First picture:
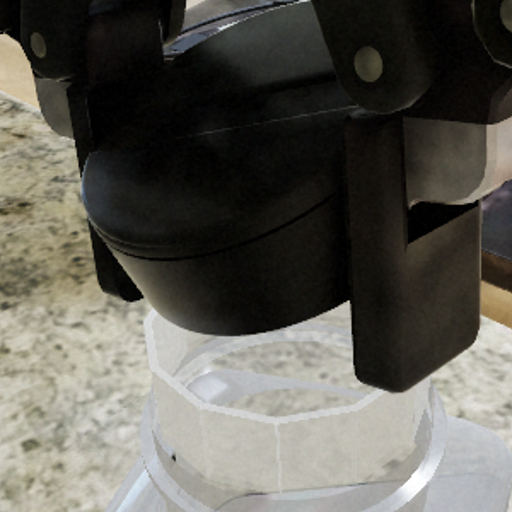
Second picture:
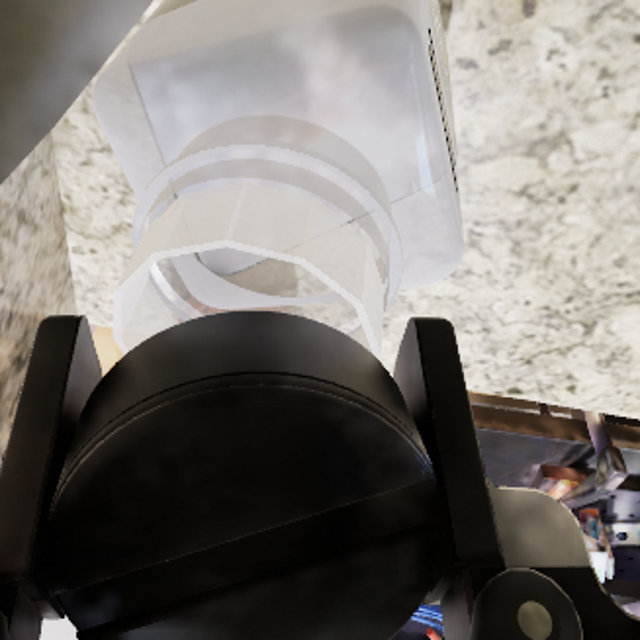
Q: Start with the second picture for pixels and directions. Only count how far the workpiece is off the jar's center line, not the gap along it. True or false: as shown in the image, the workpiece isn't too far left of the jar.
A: True

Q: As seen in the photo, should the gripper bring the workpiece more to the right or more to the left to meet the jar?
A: It should bring it more to the left.

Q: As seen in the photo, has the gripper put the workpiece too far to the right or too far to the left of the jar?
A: It has put it too far to the right.

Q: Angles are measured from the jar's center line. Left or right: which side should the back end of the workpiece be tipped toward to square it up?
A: Left

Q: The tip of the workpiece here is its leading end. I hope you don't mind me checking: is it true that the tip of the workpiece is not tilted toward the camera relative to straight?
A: Yes

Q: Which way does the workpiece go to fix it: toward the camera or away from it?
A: Toward the camera, 6 mm.

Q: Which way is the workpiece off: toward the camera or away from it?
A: Away from the camera, 6 mm.
